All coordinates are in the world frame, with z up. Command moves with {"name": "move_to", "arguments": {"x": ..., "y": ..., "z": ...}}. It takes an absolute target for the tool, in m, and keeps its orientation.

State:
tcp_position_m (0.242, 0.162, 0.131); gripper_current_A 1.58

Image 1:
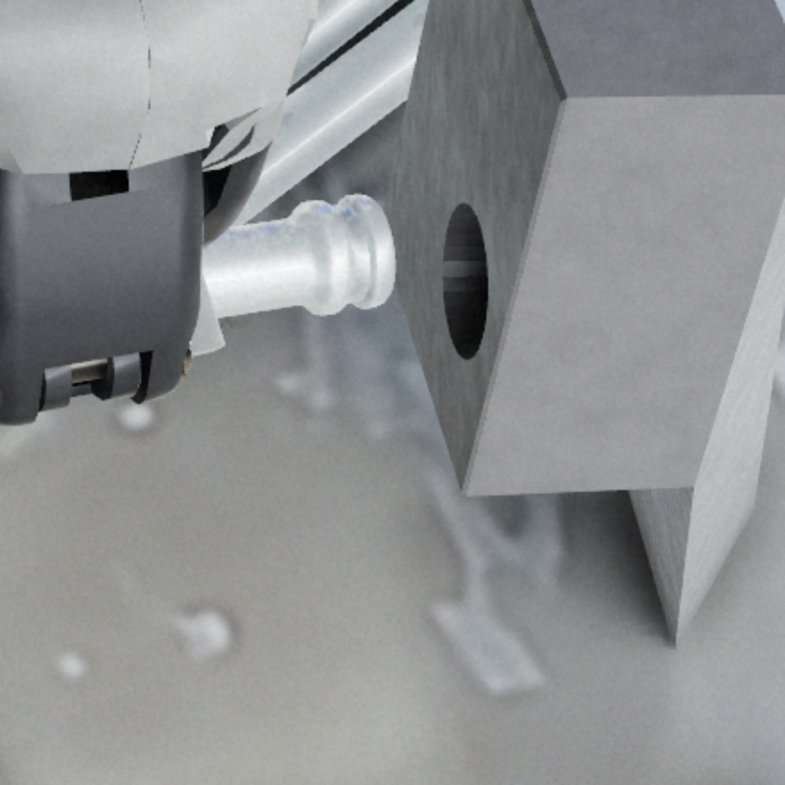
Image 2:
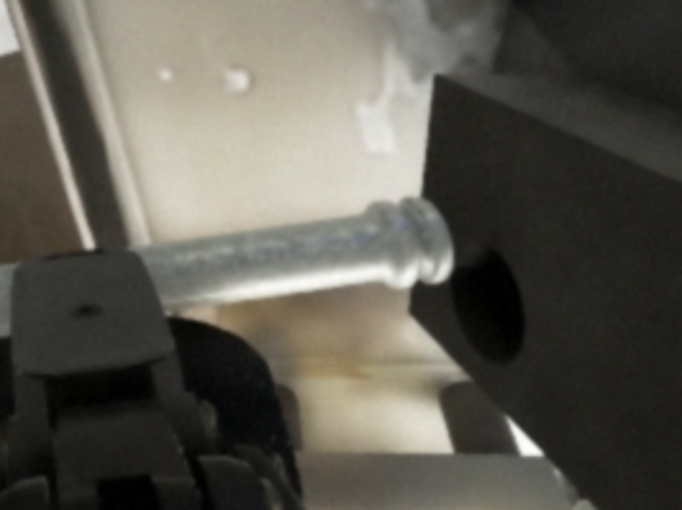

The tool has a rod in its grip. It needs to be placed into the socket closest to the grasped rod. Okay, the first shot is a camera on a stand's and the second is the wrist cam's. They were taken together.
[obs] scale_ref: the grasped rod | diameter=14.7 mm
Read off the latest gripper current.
1.58 A

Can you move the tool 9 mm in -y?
{"name": "move_to", "arguments": {"x": 0.242, "y": 0.153, "z": 0.131}}
